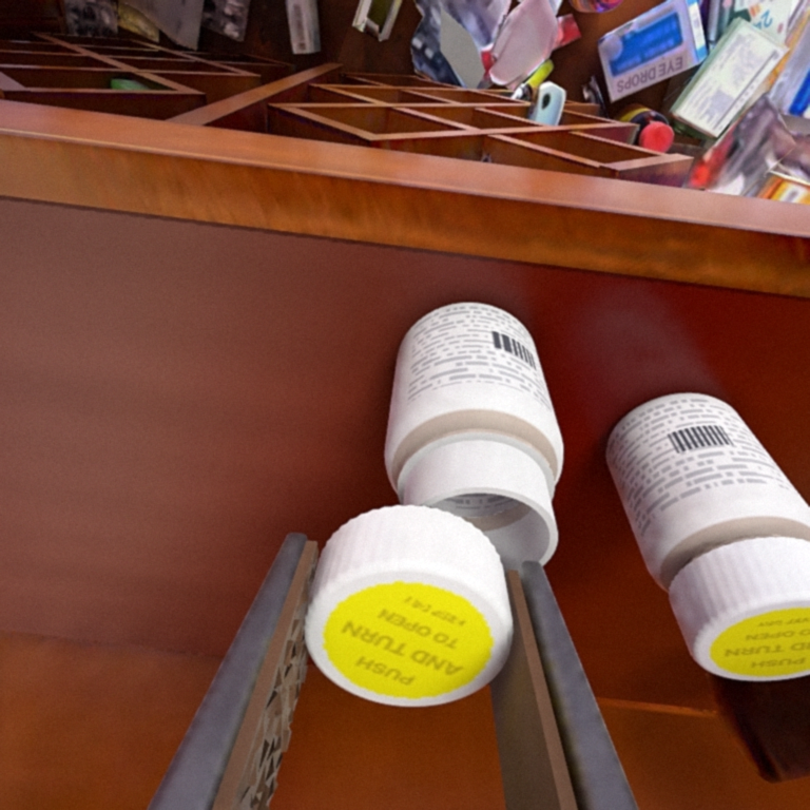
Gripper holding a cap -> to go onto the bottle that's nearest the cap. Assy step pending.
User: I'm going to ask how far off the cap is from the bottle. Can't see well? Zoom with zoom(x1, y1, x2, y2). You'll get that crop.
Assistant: zoom(180, 280, 630, 730)
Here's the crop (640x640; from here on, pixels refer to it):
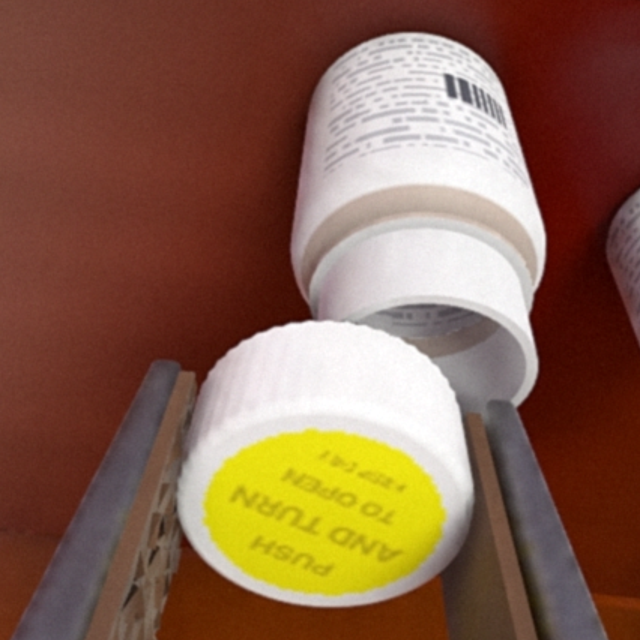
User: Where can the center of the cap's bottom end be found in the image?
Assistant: (327, 426)
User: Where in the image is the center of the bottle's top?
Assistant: (424, 372)
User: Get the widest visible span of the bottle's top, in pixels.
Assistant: 225
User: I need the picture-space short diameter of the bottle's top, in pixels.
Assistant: 143
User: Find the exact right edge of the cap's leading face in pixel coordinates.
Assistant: (460, 427)
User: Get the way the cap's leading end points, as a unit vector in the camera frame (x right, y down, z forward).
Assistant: [0.04, -0.44, 0.89]
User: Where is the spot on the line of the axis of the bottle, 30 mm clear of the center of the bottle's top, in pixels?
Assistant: (440, 601)
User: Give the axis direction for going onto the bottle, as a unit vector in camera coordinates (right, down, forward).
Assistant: [0.06, -0.60, 0.80]
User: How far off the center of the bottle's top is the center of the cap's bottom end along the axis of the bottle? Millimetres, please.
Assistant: 4.7 mm
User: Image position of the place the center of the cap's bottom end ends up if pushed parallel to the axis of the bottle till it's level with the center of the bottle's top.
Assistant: (328, 398)
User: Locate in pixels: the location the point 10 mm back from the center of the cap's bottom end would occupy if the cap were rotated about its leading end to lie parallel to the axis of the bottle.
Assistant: (323, 493)
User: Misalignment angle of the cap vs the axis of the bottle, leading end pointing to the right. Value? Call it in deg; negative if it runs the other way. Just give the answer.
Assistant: -1
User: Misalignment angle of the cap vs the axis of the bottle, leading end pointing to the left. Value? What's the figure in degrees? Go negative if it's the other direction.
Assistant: 1
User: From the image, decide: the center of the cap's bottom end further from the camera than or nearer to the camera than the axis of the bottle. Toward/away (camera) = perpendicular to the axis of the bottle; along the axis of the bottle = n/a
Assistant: further
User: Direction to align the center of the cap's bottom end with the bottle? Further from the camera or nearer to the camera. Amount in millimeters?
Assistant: 6.4 mm nearer
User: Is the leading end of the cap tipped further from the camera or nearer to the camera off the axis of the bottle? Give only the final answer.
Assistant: further
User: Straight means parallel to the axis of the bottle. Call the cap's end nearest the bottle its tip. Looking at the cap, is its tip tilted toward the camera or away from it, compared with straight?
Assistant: away
